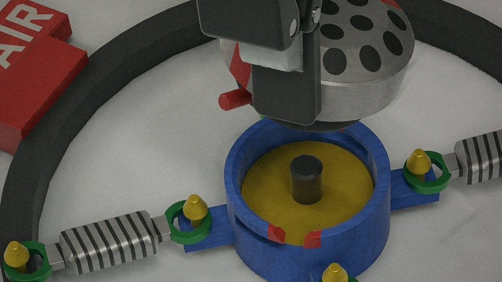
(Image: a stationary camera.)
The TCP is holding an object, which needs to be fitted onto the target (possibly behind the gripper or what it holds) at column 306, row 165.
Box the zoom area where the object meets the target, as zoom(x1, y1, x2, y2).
zoom(180, 0, 430, 250)
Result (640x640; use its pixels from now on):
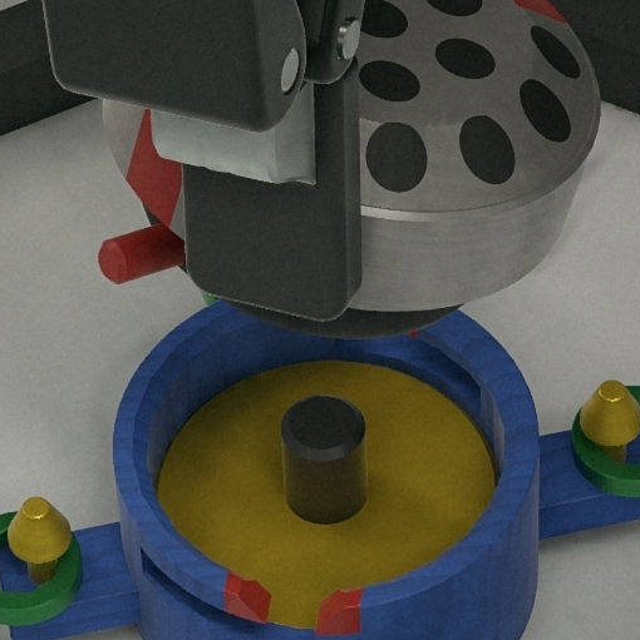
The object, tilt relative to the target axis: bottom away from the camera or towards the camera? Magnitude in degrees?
Towards, 7.7°
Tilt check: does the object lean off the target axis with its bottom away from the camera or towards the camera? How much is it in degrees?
Towards, 7.7°
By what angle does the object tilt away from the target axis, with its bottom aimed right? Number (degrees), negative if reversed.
-15.7
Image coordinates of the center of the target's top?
(323, 422)
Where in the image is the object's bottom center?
(313, 219)
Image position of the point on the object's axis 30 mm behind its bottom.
(368, 48)
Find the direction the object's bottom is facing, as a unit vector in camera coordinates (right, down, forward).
[-0.21, 0.72, 0.67]
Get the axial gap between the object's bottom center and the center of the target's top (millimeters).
43.8 mm
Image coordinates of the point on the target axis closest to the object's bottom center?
(312, 219)
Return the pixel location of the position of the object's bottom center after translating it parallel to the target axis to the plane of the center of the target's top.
(324, 422)
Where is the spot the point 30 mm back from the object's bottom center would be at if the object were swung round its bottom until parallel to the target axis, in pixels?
(306, 66)
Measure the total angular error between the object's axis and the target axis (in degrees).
17.4°
